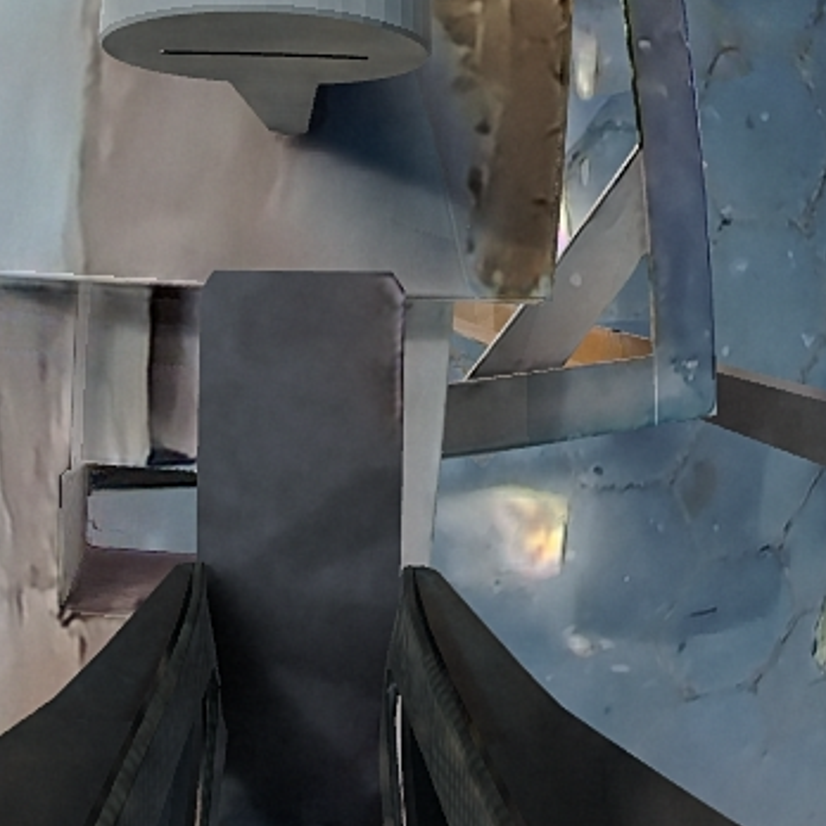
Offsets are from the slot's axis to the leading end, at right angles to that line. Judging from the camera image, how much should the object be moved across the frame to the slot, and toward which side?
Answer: 5.3 mm toward the left

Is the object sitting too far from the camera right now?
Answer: No

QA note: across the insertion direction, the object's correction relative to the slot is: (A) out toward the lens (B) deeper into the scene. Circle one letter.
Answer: B

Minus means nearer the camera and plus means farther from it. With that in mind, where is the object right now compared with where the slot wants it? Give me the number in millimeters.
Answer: -5.0 mm
